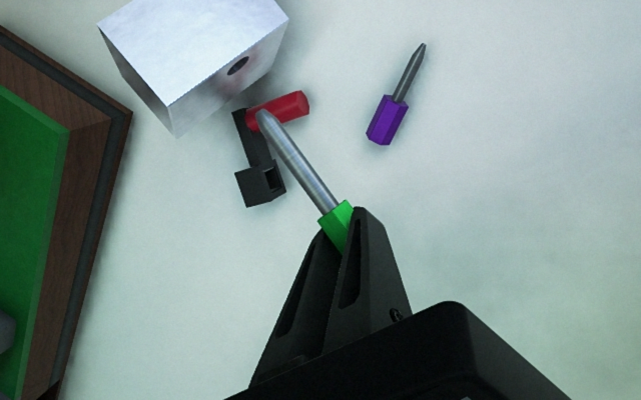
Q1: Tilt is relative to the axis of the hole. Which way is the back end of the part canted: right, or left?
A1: It's canted left.
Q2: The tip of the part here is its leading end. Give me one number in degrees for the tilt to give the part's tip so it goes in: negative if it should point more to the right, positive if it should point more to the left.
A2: +4°
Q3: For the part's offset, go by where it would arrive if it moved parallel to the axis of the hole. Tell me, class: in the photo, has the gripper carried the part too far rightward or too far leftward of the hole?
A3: It has carried it too far leftward.
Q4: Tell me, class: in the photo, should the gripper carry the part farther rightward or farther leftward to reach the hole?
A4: It should carry it farther rightward.
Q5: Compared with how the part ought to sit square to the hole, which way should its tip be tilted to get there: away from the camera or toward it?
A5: Toward it
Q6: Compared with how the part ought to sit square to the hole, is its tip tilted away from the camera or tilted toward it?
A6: Away from the camera
